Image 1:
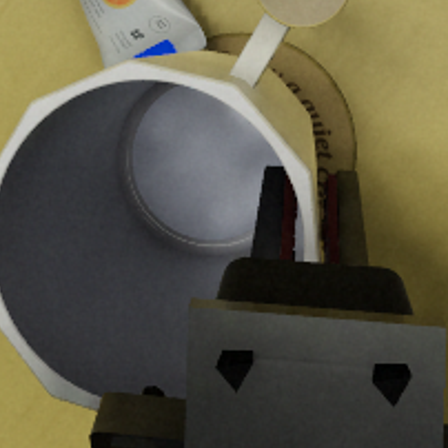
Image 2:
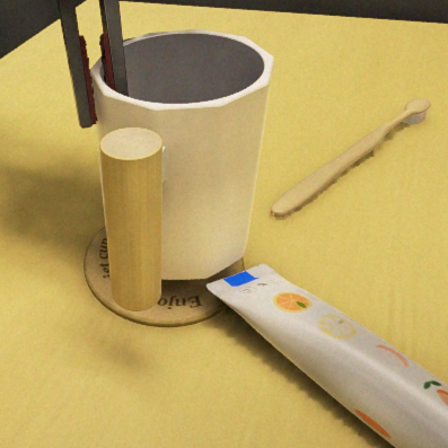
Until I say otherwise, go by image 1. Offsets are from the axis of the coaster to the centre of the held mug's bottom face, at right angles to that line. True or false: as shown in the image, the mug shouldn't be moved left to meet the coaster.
True
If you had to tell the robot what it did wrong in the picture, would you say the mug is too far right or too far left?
I'd say it's too far left.
